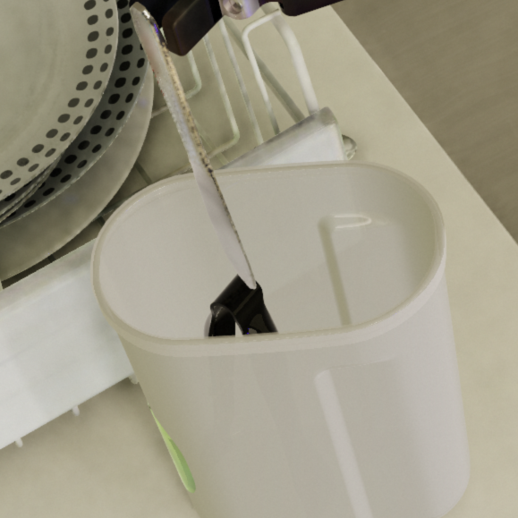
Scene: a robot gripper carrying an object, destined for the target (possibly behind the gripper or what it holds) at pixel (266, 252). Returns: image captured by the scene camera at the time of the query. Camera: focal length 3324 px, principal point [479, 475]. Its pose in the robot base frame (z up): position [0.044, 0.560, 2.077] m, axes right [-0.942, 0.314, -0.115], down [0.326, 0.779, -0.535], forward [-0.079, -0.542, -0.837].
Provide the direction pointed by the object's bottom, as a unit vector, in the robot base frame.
[-0.05, -0.06, -1.00]
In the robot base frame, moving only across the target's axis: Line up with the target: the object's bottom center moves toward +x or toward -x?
-x
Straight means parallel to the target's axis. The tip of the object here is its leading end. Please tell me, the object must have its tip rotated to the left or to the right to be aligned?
To the left.
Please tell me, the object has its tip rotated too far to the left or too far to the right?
Too far to the right.
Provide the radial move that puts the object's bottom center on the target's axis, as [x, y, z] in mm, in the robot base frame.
[-12.9, -18.1, 0.0]
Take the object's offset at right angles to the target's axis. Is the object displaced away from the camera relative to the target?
No
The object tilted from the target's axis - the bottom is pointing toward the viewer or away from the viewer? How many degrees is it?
Away, 4 degrees
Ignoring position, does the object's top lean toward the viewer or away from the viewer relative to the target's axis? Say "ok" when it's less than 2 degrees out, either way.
Toward
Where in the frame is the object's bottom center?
[250, 286]
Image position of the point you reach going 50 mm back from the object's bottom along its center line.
[228, 229]
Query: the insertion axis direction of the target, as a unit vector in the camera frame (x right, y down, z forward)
[0.12, 0.54, 0.84]
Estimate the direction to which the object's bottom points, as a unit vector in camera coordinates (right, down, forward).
[0.14, 0.47, 0.87]
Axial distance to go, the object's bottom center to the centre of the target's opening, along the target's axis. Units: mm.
2.3 mm
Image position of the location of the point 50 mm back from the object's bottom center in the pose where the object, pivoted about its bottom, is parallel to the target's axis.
[231, 222]
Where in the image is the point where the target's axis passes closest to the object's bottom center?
[266, 249]
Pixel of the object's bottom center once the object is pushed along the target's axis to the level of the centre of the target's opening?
[251, 289]
